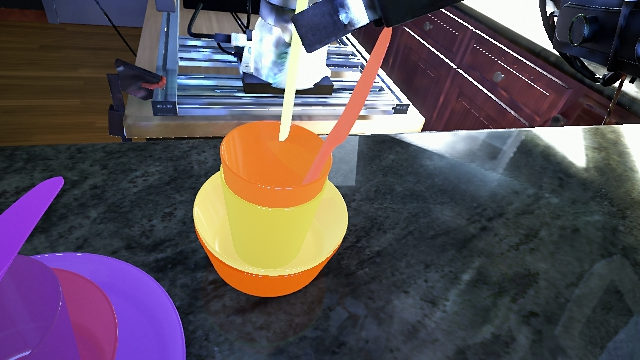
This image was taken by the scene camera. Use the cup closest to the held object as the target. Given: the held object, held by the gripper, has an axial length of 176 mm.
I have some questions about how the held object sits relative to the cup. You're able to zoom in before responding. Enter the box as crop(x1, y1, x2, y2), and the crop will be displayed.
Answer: crop(190, 20, 390, 220)
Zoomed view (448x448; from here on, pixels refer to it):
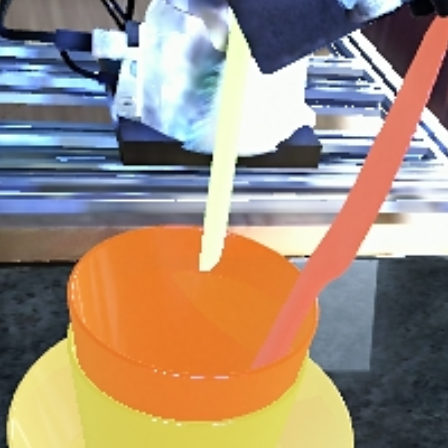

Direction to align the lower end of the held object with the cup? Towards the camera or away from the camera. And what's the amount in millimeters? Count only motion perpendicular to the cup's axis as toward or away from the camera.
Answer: towards, 4 mm

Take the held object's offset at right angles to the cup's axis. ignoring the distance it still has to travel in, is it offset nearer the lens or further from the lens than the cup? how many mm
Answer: further from the lens, 4 mm
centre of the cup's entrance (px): [197, 293]

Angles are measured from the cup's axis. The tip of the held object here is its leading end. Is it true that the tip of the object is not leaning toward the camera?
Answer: No

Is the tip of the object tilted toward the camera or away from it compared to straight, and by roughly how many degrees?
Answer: Toward the camera, 7°

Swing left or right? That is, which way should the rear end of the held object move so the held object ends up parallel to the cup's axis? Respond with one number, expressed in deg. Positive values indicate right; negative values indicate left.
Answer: -1
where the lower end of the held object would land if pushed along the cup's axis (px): [204, 286]
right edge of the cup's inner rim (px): [314, 307]
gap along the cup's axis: 7 mm
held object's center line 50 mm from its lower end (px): [227, 104]
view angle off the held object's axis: 63°
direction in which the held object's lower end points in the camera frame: [-0.17, 0.83, 0.54]
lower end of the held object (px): [206, 268]
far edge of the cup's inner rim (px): [204, 230]
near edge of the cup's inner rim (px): [188, 373]
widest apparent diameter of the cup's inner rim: 239 px
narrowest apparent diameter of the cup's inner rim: 142 px
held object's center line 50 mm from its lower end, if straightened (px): [223, 112]
